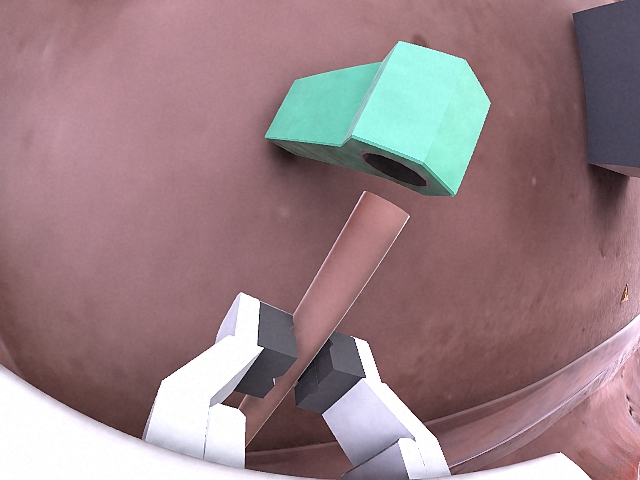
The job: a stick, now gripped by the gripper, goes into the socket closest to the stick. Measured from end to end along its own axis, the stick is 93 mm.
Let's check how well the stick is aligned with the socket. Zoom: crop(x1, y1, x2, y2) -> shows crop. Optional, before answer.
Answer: crop(270, 120, 540, 390)
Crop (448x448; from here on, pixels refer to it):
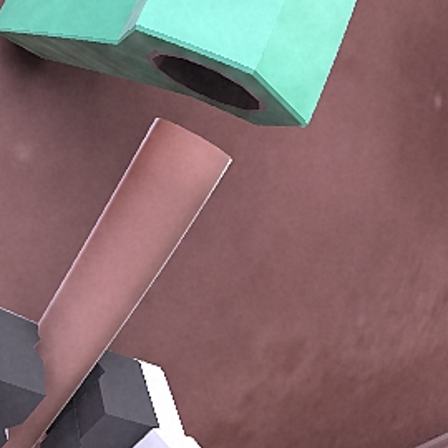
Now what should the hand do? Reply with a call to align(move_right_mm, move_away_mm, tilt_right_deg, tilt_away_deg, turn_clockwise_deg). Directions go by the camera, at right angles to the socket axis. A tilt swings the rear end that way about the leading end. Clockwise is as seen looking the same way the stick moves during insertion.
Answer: align(-1.8, 3.0, 3, -1, 0)
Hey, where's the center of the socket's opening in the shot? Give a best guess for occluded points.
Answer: (205, 83)
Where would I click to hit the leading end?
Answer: (194, 138)
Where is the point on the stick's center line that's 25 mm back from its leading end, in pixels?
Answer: (105, 294)
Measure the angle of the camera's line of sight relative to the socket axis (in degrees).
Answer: 77
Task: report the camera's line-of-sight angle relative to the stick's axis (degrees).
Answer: 84
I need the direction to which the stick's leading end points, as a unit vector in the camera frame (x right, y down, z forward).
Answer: [0.48, -0.87, -0.11]
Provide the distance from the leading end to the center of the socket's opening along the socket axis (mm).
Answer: 8.5
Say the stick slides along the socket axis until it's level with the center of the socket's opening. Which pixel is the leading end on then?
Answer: (219, 84)
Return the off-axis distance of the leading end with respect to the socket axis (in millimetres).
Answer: 3.5
